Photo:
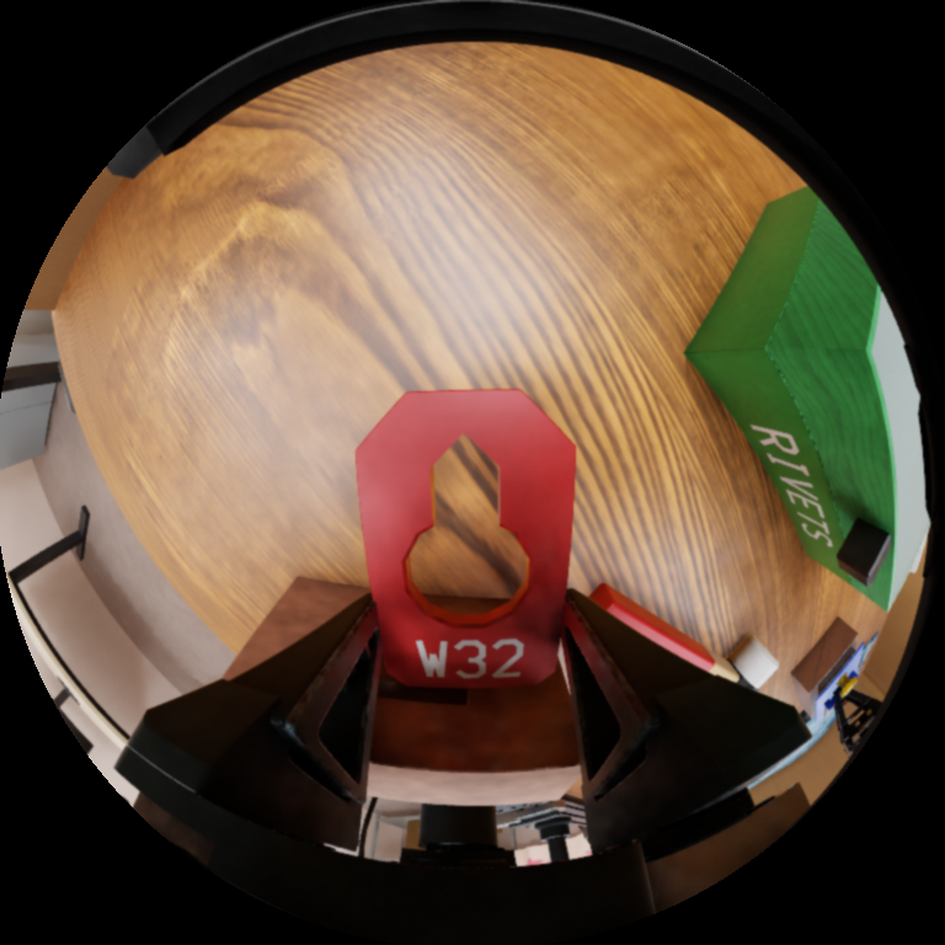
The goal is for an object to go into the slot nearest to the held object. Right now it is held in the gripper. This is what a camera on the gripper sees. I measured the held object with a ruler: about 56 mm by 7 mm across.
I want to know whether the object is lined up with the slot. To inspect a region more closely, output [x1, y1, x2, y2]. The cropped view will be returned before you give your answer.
[230, 350, 690, 810]
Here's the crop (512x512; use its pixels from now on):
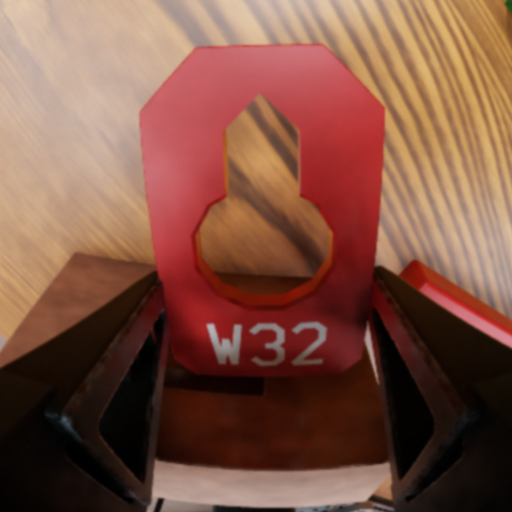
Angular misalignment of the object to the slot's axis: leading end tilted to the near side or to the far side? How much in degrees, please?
Near side, 5°
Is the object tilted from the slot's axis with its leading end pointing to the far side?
No
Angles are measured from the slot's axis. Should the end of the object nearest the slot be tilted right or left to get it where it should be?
left
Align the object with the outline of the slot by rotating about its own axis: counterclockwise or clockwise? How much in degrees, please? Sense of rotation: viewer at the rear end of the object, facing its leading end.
Counterclockwise, 1°
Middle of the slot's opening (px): [177, 378]
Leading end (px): [268, 369]
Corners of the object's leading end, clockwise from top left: [195, 359], [342, 358], [345, 373], [191, 374]
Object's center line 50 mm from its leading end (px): [264, 229]
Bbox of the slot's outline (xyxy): [92, 355, 266, 395]
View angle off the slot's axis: 37°
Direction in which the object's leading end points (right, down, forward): [0.02, 0.98, 0.18]
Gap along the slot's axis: 7.7 mm
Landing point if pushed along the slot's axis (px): [266, 383]
